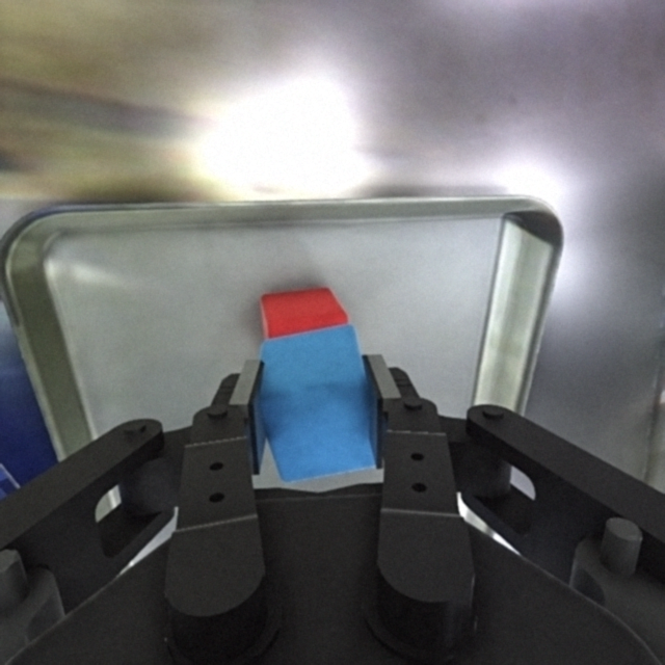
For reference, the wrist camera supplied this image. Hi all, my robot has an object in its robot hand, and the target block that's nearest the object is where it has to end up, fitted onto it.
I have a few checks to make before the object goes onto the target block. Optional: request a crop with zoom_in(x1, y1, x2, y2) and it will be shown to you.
zoom_in(190, 220, 430, 460)
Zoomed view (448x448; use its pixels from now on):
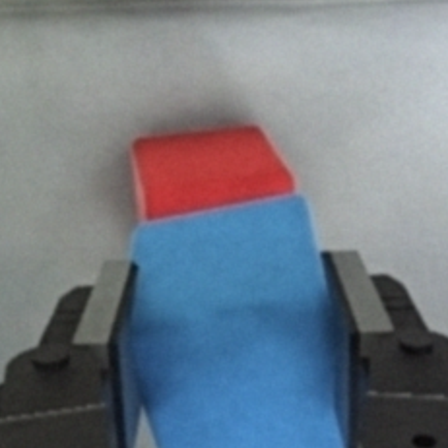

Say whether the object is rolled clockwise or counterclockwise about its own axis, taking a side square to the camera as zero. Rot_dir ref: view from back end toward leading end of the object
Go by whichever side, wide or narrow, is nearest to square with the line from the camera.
counterclockwise

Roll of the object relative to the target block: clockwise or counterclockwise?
counterclockwise

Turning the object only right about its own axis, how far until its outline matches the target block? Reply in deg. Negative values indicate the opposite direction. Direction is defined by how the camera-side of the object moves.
+9.8

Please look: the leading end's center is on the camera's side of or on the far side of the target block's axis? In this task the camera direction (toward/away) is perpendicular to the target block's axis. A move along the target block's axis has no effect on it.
camera's side

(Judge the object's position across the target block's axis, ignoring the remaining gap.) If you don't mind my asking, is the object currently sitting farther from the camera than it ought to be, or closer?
closer

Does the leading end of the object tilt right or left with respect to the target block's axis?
right

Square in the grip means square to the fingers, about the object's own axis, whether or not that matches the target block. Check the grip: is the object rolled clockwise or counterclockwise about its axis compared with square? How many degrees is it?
counterclockwise, 10.2 deg
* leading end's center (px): [237, 284]
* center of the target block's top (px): [226, 258]
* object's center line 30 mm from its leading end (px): [242, 379]
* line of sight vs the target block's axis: 31.5 deg
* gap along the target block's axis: 30.8 mm
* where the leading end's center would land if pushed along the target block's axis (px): [210, 217]
